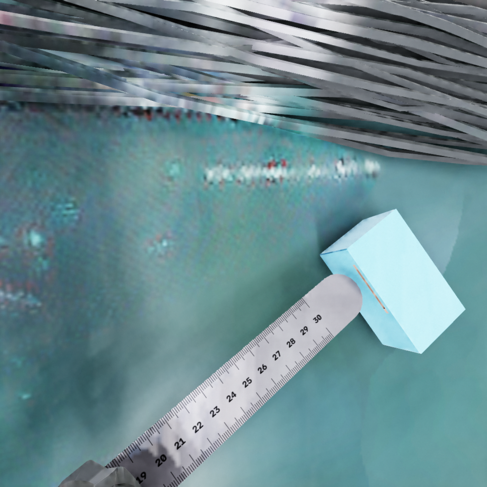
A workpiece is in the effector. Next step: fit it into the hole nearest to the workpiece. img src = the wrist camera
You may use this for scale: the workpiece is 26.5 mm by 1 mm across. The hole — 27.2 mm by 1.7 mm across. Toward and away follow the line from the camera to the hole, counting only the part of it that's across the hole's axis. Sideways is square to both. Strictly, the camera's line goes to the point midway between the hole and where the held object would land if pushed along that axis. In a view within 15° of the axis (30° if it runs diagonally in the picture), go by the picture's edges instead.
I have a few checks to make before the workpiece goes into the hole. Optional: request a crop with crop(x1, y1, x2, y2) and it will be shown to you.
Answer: crop(210, 200, 420, 410)
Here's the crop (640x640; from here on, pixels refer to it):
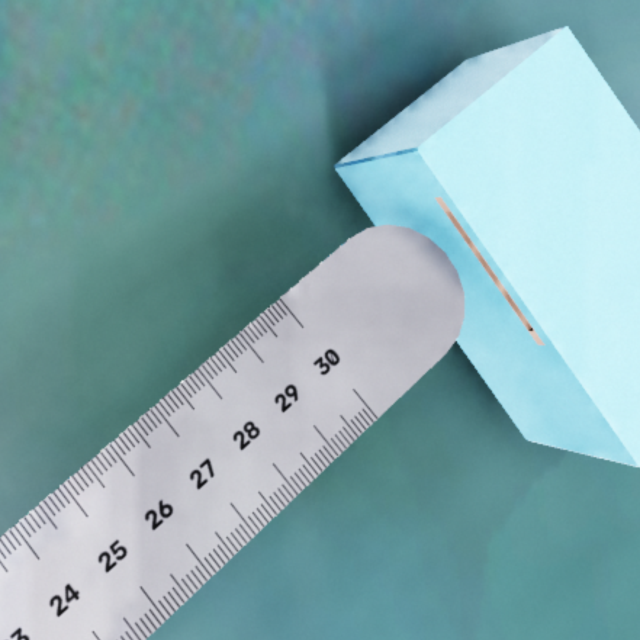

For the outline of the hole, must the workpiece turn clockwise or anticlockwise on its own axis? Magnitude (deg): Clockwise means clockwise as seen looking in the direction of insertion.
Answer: clockwise, 11.0°

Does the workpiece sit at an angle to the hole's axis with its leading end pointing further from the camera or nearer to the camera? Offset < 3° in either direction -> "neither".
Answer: further

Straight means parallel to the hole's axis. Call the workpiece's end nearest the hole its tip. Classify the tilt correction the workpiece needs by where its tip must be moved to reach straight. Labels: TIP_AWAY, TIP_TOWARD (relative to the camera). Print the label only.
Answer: TIP_TOWARD

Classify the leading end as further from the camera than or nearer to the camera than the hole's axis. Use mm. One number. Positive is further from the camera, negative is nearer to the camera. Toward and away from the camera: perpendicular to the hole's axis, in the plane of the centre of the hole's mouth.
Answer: 2

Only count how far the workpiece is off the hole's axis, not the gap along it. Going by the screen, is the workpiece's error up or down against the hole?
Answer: The error is up on the screen.

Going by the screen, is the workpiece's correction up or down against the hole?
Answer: The correction is down on the screen.

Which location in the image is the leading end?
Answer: (444, 252)

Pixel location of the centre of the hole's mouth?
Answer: (489, 271)

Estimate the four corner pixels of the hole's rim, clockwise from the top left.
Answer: (445, 211), (450, 211), (534, 331), (528, 330)

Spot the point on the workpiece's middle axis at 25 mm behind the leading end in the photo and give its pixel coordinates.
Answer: (353, 334)

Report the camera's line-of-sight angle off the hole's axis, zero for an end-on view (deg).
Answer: 63.9°

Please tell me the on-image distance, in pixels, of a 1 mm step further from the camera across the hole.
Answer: 2.4

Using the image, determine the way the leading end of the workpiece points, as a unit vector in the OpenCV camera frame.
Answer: [0.76, -0.55, 0.35]

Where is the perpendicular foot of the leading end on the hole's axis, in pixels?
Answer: (478, 281)

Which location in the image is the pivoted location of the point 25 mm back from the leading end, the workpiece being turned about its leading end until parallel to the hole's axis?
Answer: (348, 335)
